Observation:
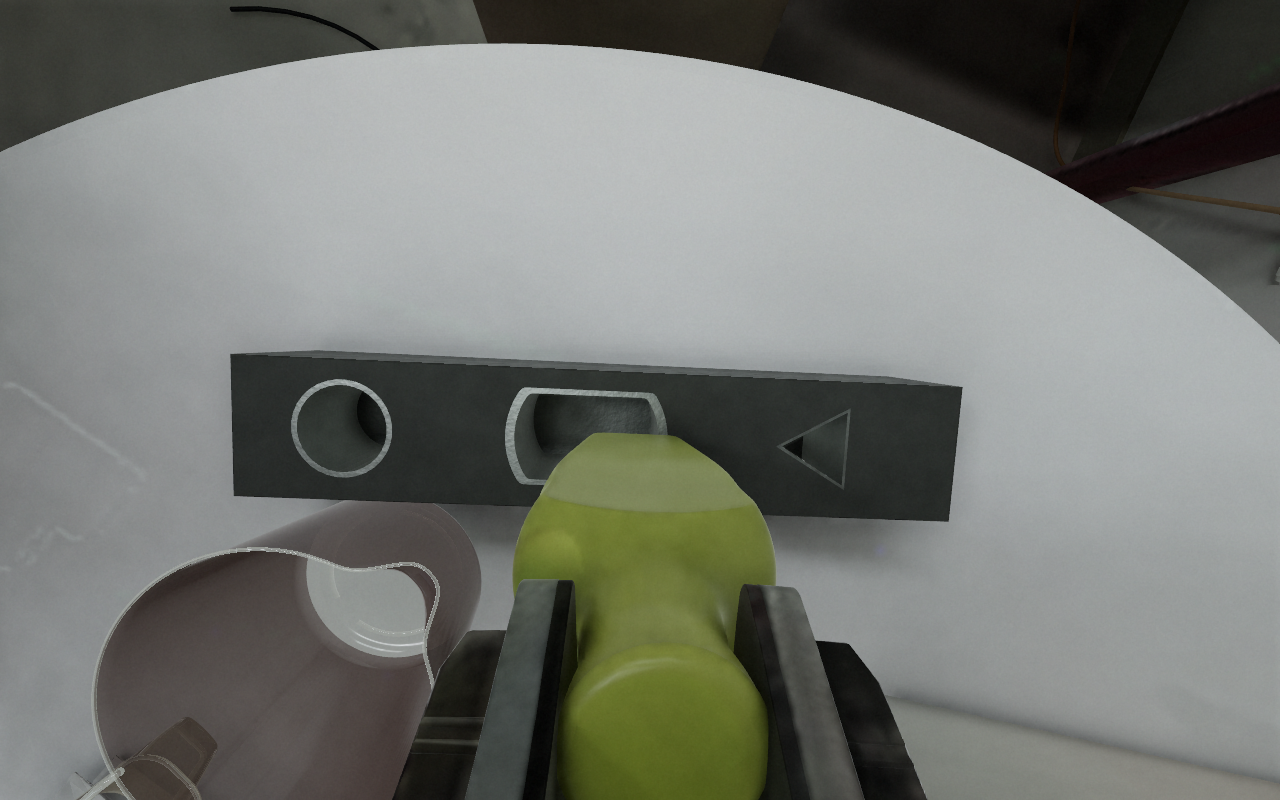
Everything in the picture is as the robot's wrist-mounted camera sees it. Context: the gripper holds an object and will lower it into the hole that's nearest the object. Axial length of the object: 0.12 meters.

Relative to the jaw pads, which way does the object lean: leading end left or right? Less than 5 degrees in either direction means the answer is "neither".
neither
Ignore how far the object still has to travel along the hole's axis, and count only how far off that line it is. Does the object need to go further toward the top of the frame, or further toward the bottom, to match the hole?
Further toward the top
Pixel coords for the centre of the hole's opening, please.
[586, 438]
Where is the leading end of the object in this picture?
[633, 470]
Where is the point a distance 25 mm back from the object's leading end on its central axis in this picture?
[636, 493]
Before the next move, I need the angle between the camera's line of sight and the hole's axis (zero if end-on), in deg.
10
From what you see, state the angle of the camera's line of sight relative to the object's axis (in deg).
13
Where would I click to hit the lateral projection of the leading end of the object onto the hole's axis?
[586, 440]
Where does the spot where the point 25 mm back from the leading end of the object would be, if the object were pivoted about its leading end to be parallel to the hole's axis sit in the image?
[636, 492]
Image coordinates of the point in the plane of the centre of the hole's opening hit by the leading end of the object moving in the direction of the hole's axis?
[633, 469]
